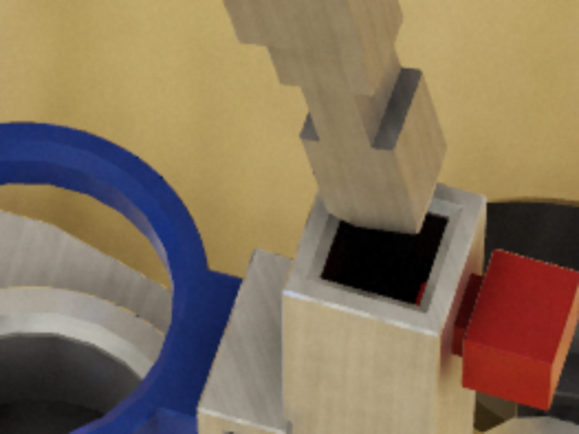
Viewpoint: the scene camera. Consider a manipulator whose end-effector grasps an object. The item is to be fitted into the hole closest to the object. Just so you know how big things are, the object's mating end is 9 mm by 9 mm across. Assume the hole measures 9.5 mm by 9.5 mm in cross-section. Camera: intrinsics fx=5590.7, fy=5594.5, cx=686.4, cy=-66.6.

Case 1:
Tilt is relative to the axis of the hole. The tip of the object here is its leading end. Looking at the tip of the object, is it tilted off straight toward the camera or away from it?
Toward
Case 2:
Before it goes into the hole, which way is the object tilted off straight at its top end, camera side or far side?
Far side
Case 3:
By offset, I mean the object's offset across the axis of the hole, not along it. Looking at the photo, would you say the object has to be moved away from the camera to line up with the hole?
No
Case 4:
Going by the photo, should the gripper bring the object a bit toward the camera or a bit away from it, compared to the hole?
A bit toward the camera, 2.5 mm.
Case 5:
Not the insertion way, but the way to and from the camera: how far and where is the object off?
2.5 mm too far from the camera
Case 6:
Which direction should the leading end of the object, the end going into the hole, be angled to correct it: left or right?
left
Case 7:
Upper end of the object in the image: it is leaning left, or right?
left
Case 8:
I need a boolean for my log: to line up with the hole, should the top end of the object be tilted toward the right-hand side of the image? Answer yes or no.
yes
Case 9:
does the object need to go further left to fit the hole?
yes
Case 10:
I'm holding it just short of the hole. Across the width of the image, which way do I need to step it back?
To the left.
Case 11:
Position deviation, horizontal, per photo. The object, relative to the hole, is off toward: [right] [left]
Right
